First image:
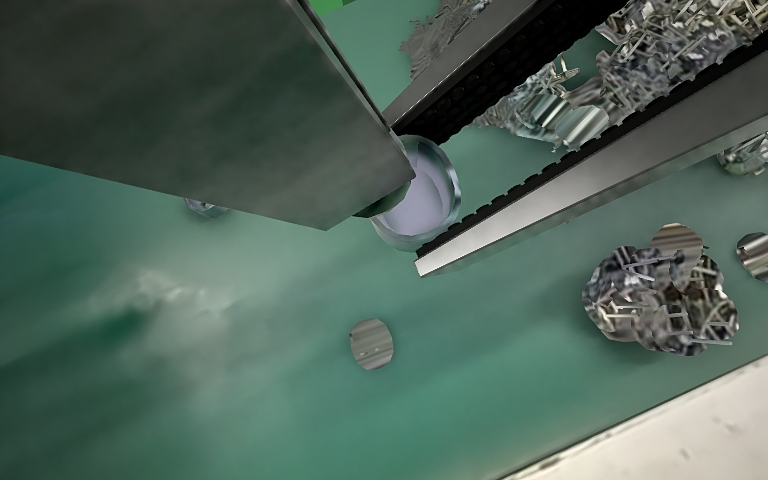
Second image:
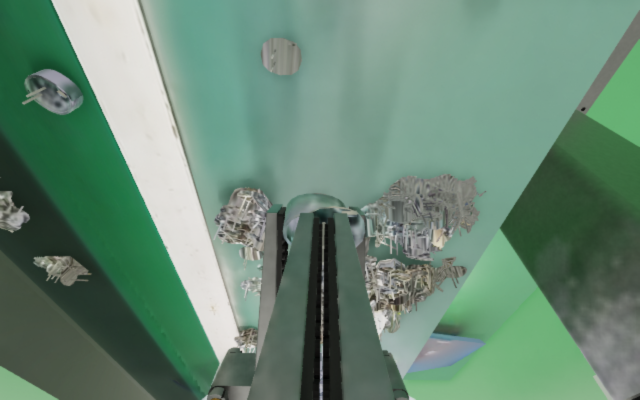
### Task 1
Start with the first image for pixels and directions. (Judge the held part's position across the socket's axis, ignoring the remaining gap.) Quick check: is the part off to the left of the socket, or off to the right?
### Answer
It's off to the left.

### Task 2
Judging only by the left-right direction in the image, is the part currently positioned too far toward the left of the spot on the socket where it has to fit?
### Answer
Yes

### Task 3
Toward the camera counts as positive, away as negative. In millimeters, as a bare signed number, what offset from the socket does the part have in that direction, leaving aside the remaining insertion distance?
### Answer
-4.6

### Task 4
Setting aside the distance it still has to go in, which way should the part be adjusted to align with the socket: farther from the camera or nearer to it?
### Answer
Nearer

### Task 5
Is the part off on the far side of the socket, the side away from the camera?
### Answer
Yes

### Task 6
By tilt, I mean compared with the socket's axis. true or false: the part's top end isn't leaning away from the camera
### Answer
true

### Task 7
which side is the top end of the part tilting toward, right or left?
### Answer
left

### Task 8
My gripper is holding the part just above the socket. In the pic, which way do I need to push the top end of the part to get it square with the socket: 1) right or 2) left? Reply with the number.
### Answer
1
